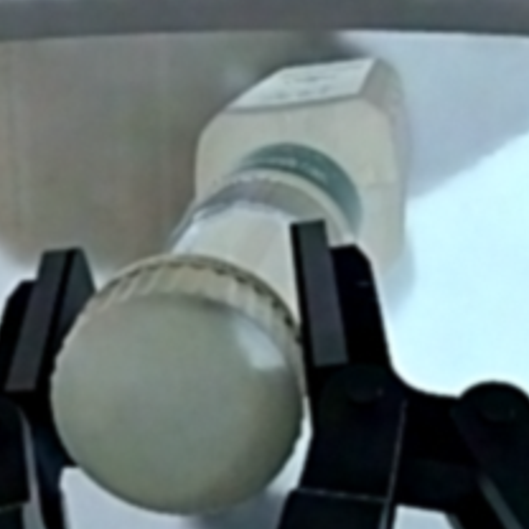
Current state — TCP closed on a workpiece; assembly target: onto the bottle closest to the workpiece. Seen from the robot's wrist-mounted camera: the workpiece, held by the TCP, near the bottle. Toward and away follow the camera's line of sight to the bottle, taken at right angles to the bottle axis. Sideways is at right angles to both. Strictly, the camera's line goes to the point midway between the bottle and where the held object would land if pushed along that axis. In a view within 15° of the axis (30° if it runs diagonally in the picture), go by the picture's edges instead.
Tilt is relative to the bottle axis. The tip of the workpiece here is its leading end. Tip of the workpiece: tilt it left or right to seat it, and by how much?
Right by 6.4°
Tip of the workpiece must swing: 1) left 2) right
2
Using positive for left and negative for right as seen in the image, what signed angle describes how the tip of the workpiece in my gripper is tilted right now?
6.4°
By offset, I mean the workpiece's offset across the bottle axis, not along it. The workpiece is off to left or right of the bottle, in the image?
Left
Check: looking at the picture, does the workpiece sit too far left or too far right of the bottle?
Too far left
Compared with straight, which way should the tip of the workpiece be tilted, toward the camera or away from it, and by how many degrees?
Toward the camera, 8.2°
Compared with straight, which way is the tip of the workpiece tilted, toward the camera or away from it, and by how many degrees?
Away from the camera, 8.2°
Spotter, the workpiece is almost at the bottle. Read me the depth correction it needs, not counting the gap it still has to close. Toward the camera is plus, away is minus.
+3.5 mm
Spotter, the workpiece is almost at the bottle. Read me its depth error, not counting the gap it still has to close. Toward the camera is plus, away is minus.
-3.5 mm
